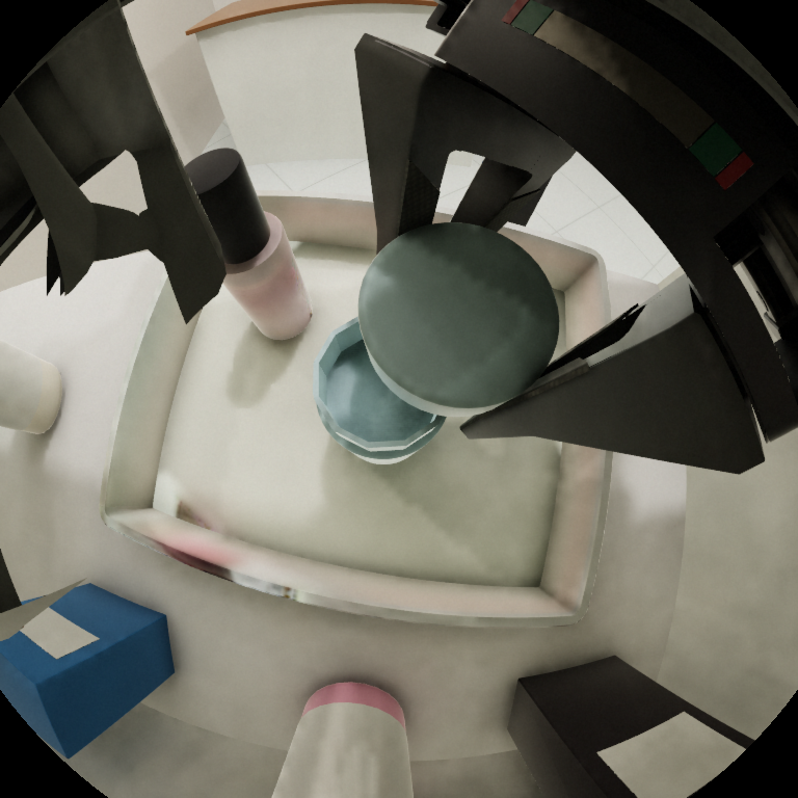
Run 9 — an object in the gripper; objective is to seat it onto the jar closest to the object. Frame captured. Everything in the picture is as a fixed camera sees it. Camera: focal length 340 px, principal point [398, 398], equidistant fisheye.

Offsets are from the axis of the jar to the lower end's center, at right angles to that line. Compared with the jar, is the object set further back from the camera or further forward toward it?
Further back

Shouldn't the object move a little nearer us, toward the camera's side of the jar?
Yes

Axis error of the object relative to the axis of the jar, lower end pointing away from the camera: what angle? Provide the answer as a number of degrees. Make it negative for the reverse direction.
3

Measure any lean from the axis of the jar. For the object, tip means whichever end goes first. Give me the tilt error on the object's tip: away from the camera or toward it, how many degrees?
Away from the camera, 3°

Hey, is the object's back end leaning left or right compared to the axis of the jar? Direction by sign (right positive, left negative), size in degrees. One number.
-2

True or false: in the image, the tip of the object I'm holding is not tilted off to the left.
True

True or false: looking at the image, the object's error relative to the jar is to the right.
True

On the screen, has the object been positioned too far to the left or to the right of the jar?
It has been positioned too far to the right.
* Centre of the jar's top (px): [383, 376]
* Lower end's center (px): [452, 330]
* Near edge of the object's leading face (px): [432, 414]
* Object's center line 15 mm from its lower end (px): [463, 303]
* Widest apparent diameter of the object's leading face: 171 px
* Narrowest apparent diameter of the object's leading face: 157 px
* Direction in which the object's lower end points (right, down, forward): [0.01, 0.17, 0.99]
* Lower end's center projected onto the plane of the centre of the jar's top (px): [447, 342]
